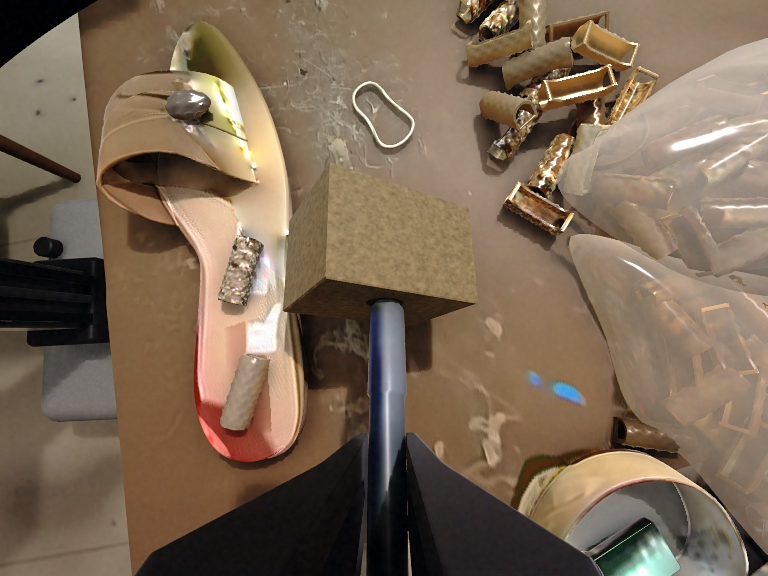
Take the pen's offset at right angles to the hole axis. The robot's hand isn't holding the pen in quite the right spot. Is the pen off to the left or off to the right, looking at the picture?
It's off to the right.

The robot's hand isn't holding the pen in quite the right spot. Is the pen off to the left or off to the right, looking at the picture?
It's off to the right.

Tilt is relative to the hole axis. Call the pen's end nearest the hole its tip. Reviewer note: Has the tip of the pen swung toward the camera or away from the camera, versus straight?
The tip has swung 13.2° away from the camera.

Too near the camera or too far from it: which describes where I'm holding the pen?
Too near the camera.

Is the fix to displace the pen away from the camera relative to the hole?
Yes
